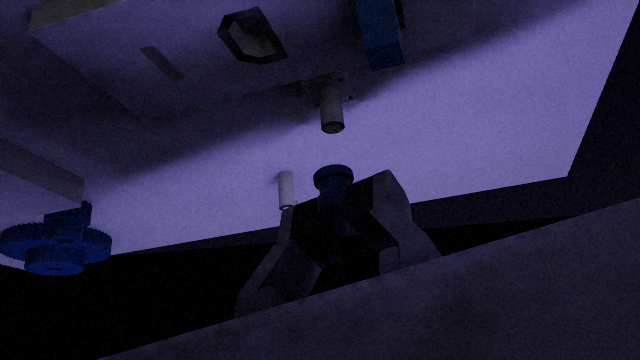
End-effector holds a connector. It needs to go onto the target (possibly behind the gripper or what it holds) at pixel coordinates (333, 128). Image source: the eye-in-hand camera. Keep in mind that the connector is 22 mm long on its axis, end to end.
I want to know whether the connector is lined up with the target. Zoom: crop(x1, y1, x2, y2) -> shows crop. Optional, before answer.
crop(240, 100, 410, 270)
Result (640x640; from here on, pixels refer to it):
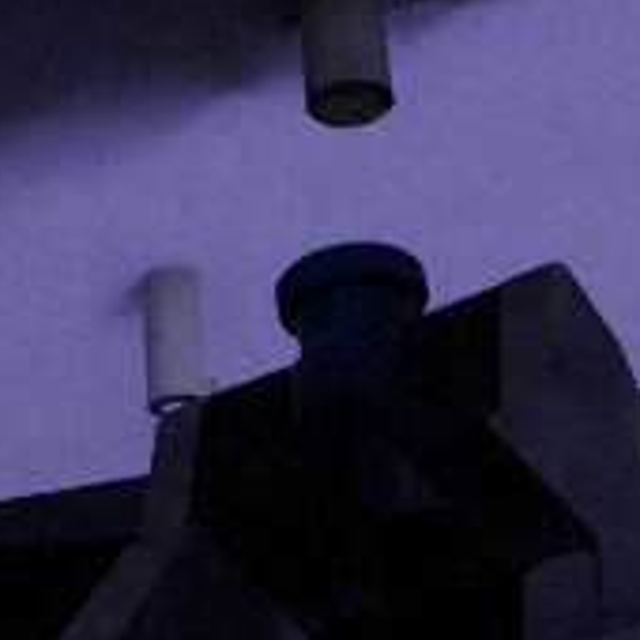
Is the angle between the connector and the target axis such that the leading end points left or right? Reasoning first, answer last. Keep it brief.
Leading end at [349, 280]
20 mm back along its center line: [378, 479]
If it were straight, that would be at [369, 491]
The difference has a component of 10.4 px right
At about 11.65 px/mm, that's 10.4 / 11.65 = 0.9 mm
Its back end leans asin(0.9 / 20) = 3° that way, so its leading end points left
Answer: left
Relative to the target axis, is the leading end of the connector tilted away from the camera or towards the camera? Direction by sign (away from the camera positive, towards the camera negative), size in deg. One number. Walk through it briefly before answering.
If it were straight, the connector would be seen about 66° from end-on
It's seen about 59° from end-on
Its back end leans 66 - 59 = 7° towards the camera, so its leading end points away from the camera
Answer: 7
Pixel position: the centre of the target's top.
[350, 107]
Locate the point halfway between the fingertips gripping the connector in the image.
[395, 372]
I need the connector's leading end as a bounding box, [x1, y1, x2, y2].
[274, 239, 424, 318]
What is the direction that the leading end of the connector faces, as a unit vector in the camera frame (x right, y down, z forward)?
[-0.11, -0.86, 0.50]
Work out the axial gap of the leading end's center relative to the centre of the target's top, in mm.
17.8
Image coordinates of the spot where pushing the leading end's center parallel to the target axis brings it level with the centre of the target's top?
[333, 108]
